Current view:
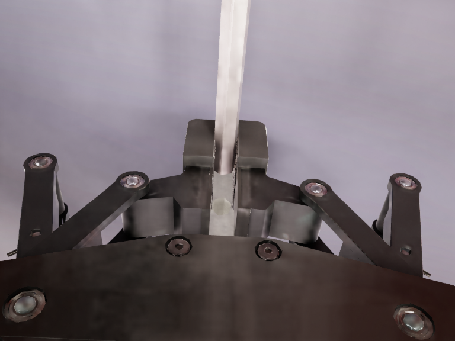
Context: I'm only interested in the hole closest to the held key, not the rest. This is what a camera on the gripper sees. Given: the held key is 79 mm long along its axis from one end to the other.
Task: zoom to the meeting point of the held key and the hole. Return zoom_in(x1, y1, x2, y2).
zoom_in(120, 80, 320, 280)
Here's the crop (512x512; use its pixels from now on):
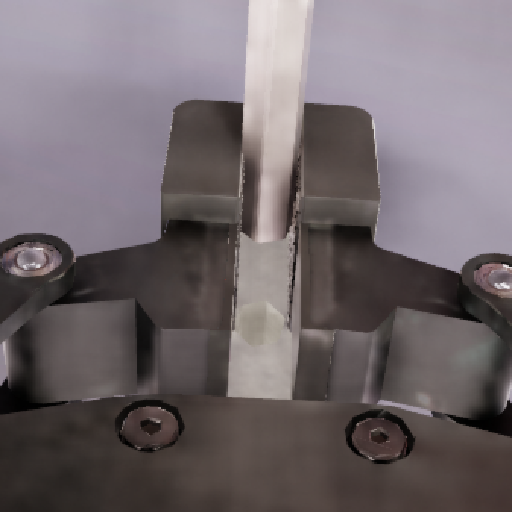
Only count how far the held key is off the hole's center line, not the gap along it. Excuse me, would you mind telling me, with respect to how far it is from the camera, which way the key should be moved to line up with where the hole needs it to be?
Farther from the camera
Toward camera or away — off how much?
3.9 mm toward the camera.
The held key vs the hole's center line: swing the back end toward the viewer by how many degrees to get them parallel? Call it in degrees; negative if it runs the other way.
+16
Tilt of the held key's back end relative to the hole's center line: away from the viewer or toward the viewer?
away
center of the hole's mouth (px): [259, 323]
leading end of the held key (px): [264, 226]
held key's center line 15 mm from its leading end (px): [272, 119]
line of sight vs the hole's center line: 25°
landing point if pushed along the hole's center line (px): [254, 349]
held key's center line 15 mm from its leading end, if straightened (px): [270, 150]
